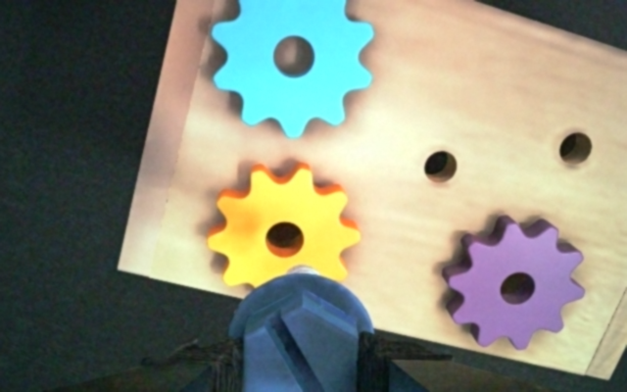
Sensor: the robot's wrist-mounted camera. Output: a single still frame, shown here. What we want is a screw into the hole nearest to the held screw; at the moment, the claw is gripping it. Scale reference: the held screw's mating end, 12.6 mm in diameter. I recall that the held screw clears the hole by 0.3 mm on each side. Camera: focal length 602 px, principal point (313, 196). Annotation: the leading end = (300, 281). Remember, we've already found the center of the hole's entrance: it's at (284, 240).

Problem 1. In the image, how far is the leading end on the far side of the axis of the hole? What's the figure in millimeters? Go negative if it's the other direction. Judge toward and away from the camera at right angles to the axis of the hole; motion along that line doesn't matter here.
2.5
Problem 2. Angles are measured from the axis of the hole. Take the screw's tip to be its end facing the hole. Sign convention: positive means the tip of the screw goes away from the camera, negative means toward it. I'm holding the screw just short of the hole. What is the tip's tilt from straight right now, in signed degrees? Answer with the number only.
8
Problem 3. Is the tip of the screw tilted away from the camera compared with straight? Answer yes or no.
yes
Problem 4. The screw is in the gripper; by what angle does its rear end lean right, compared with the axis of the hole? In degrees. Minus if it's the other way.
-3
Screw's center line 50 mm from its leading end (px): (298, 350)
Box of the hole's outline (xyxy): [265, 222, 303, 257]
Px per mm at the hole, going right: 2.9
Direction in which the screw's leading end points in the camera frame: [-0.01, -0.17, 0.99]
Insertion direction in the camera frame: [-0.08, -0.30, 0.95]
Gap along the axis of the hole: 28.9 mm
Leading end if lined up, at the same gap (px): (288, 275)
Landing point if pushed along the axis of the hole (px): (295, 245)
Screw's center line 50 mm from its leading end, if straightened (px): (314, 377)
